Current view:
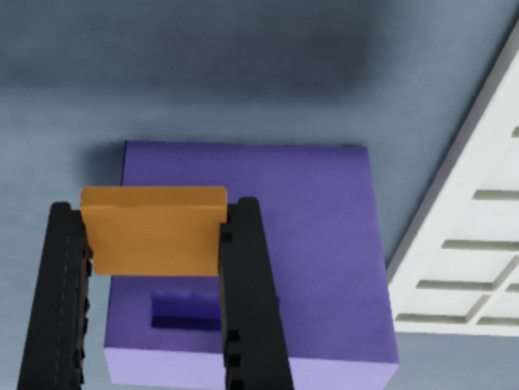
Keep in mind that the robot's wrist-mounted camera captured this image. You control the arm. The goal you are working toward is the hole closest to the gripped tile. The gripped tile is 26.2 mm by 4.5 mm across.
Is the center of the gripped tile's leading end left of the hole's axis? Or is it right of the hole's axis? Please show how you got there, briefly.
Leading end at (158, 266), hole at (214, 311)
Gap along the axis ≈ 26.2 mm
Pushed straight in, it lands at (161, 316)
Its miss has a component of 52.3 px left
Scale that way ≈ 4.26 px/mm
Offset = 52.3 / 4.26 = 12.3 mm
Answer: left

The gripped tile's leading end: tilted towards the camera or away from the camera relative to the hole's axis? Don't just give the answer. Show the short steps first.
If it were straight, the gripped tile would be seen about 26° from end-on
It's seen about 28° from end-on
Its rear end leans 28 - 26 = 2° away from the camera, so its leading end points towards the camera
Answer: towards

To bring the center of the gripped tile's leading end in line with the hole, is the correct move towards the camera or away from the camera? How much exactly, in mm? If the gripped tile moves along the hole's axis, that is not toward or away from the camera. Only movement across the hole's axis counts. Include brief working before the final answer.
Leading end at (158, 266), hole at (214, 311)
Gap along the axis ≈ 26.2 mm
Pushed straight in, it lands at (161, 316)
Its miss has a component of 6.0 px towards the camera
Scale that way ≈ 4.09 px/mm
Offset = 6.0 / 4.09 = 1.5 mm
Answer: 1.5 mm away

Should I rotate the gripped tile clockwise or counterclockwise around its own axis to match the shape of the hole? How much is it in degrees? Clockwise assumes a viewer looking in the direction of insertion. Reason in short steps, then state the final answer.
Across its leading end, its midline runs from (95, 266) to (222, 266)
Matched to the hole, that would run from (96, 263) to (222, 268)
So it's rolled about 2° counterclockwise
Answer: 2° clockwise
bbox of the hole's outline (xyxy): [147, 289, 281, 334]
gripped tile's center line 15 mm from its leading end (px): (155, 228)
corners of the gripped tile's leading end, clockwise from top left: (96, 256), (222, 256), (222, 276), (95, 275)
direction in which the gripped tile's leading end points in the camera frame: [0.06, 0.64, 0.77]
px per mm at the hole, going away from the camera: 4.1
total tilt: 2°
